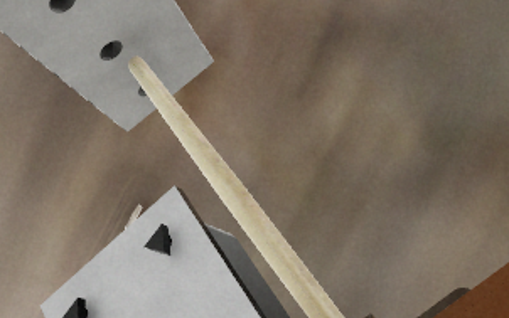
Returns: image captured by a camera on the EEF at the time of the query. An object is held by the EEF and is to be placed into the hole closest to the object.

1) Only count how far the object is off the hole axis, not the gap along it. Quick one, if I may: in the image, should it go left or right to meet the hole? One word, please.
left

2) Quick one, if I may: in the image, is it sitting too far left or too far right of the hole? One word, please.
right

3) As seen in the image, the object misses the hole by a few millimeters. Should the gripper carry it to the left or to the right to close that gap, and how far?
To the left, 3.8 mm

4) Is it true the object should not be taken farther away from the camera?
Yes

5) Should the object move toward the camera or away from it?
toward
